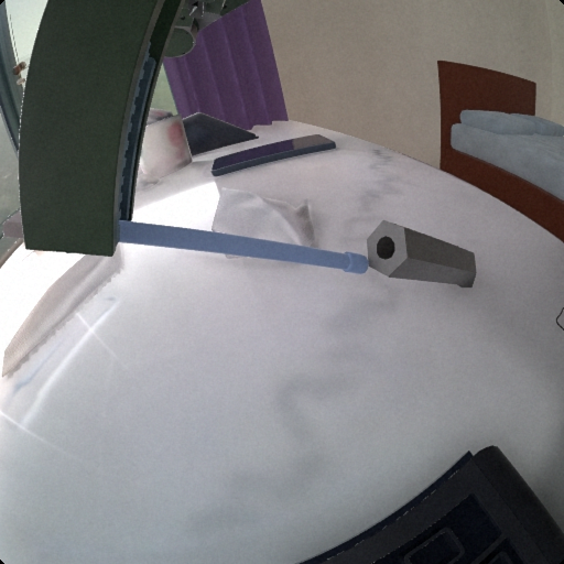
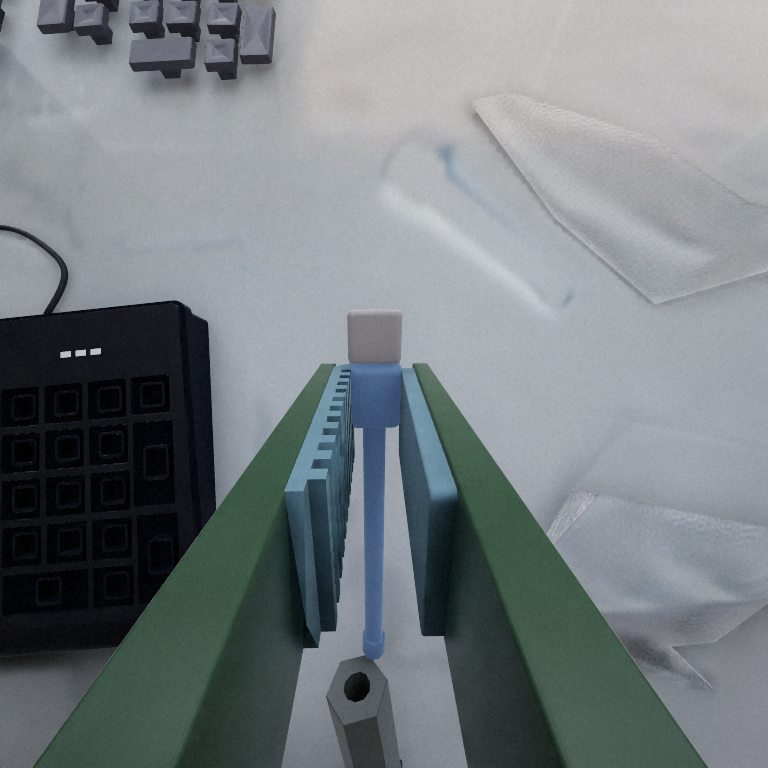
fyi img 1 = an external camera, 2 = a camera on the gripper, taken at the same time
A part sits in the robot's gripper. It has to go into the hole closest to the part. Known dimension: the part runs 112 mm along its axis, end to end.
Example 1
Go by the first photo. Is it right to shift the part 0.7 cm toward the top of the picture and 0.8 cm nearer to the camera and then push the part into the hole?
Not yet. Swing the part's tail end 2° toward the bottom of the picture and 5° nearer to the camera, pivoting on its leading end. Then make that move, and push it straight in.
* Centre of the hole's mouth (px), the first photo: (385, 247)
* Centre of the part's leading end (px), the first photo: (362, 264)
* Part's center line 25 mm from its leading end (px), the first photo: (299, 252)
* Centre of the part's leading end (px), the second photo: (373, 649)
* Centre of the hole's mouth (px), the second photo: (357, 686)
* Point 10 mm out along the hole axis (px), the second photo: (352, 666)
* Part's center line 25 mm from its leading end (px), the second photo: (372, 598)
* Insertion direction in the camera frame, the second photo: [0.10, 0.93, 0.36]
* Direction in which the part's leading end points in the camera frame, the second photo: [0.00, 0.93, 0.37]
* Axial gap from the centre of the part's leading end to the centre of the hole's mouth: 0.1 cm
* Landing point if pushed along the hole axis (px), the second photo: (374, 651)
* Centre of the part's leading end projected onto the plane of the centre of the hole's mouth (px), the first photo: (364, 264)
